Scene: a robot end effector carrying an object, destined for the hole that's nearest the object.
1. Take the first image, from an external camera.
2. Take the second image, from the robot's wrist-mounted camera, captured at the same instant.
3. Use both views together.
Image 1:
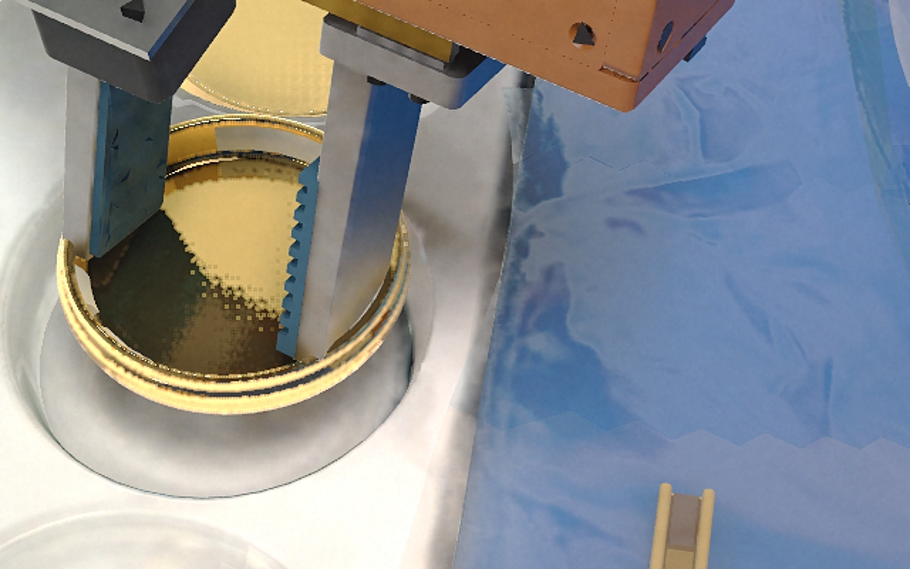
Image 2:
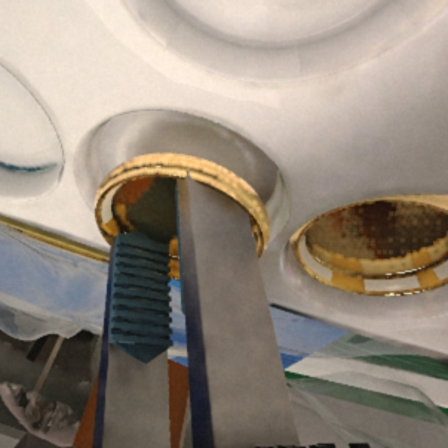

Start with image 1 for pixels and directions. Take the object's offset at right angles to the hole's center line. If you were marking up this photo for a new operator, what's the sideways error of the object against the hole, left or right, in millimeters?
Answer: Right, 5 mm

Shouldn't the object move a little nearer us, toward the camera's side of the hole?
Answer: Yes

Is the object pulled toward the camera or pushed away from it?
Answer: pushed

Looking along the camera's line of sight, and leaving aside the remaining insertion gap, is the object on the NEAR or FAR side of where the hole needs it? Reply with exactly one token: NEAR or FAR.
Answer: FAR
